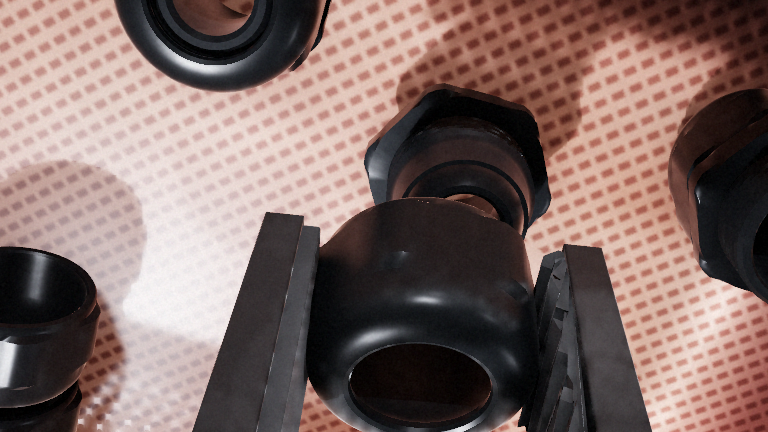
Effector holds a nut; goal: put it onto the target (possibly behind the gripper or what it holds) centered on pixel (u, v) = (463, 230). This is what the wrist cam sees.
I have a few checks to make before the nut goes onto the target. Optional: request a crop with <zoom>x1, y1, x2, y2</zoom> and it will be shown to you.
<zoom>310, 102, 640, 432</zoom>
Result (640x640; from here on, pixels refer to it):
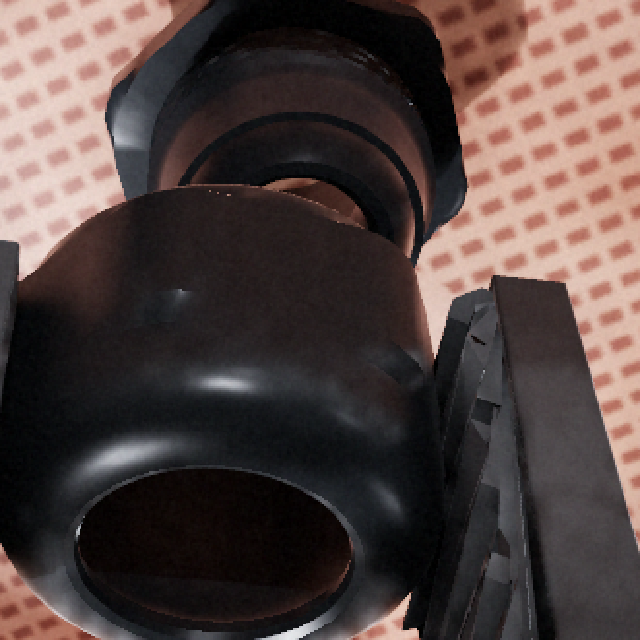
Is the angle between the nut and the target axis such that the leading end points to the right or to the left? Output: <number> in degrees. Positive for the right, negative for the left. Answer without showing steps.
3
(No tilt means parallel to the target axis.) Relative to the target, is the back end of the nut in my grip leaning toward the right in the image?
No
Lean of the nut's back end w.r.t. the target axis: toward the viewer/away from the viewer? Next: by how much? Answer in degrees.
16° away
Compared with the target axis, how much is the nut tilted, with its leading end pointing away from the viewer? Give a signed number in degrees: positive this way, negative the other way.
-16
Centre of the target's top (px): (297, 249)
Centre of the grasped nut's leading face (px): (222, 334)
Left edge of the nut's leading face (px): (23, 338)
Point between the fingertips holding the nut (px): (221, 375)
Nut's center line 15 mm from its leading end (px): (217, 456)
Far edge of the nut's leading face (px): (237, 466)
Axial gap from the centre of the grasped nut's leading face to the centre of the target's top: 0.0184 m
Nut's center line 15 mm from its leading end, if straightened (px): (224, 419)
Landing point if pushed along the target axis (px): (221, 249)
